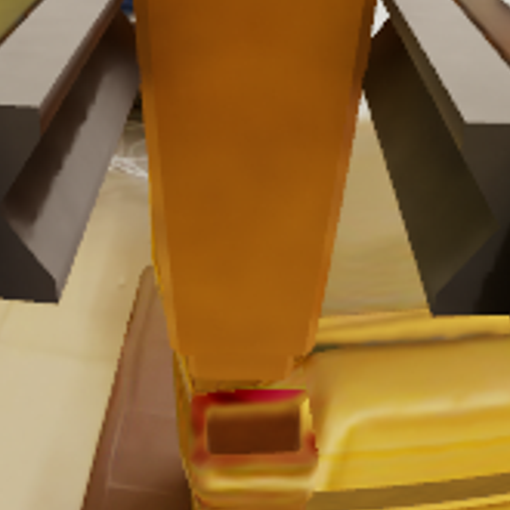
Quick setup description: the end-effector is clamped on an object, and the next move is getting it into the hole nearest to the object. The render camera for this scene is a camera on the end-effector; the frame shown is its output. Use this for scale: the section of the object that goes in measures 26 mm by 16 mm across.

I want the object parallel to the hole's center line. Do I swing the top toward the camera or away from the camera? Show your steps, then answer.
If it were straight, the object would be seen about 34° from end-on
It's seen about 27° from end-on
Its top leans 34 - 27 = 7° toward the camera, so its leading end points away from the camera
Answer: Away

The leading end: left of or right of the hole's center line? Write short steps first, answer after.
Leading end at [240, 352], hole at [253, 428]
Gap along the axis ≈ 30.1 mm
Pushed straight in, it lands at [241, 408]
Its miss has a component of 12.3 px left
Scale that way ≈ 3.49 px/mm
Offset = 12.3 / 3.49 = 3.5 mm
Answer: Left

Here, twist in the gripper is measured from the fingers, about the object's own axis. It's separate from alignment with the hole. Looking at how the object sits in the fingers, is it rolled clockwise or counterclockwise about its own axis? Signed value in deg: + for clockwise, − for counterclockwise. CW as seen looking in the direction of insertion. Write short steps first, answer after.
Across its leading end, its midline runs from [190, 350] to [290, 352]
Square in the fingers, that would run from [190, 350] to [290, 353]
So it's rolled about 1° counterclockwise
Answer: -1

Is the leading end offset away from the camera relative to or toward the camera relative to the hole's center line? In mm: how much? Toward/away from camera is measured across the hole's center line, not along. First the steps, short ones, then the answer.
Leading end at [240, 352], hole at [253, 428]
Gap along the axis ≈ 30.1 mm
Pushed straight in, it lands at [241, 408]
Its miss has a component of 19.8 px away from the camera
Scale that way ≈ 2.94 px/mm
Offset = 19.8 / 2.94 = 6.7 mm
Answer: Away, 6.7 mm
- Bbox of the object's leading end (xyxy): [189, 324, 291, 379]
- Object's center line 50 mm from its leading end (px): [244, 245]
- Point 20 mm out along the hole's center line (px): [253, 393]
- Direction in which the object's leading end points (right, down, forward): [-0.04, 0.75, 0.66]
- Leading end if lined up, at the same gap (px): [254, 373]
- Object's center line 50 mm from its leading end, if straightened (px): [239, 222]
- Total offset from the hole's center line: 7.6 mm
